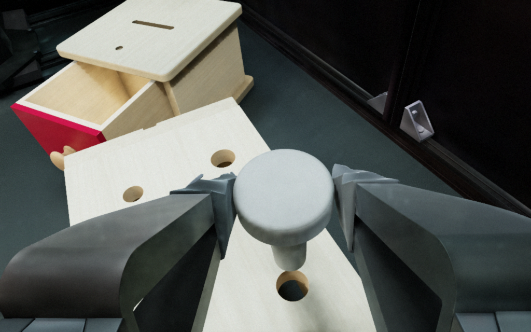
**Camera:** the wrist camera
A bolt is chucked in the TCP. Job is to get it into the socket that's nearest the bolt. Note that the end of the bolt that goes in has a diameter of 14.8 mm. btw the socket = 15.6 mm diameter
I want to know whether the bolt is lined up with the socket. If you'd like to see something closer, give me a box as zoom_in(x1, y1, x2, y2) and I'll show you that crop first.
zoom_in(200, 152, 380, 332)
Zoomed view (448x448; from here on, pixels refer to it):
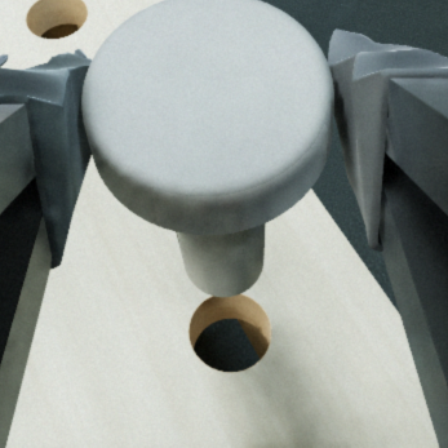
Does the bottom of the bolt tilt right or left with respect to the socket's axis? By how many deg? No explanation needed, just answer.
1° right
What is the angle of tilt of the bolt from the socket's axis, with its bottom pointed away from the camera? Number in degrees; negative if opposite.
3
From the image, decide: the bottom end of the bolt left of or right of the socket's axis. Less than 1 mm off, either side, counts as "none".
none
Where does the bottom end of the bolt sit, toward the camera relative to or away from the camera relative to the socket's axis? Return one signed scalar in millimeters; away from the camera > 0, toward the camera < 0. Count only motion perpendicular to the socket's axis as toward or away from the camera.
6
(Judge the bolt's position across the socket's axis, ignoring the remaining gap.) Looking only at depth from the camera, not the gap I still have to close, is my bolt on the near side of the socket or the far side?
It's on the far side.
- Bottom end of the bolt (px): [223, 259]
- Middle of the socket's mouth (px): [229, 331]
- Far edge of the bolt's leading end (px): [221, 222]
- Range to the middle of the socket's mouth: 17.8 cm
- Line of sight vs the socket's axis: 23°
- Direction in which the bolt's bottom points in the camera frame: [0.10, 0.62, 0.78]
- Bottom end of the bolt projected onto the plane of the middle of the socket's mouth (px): [226, 302]
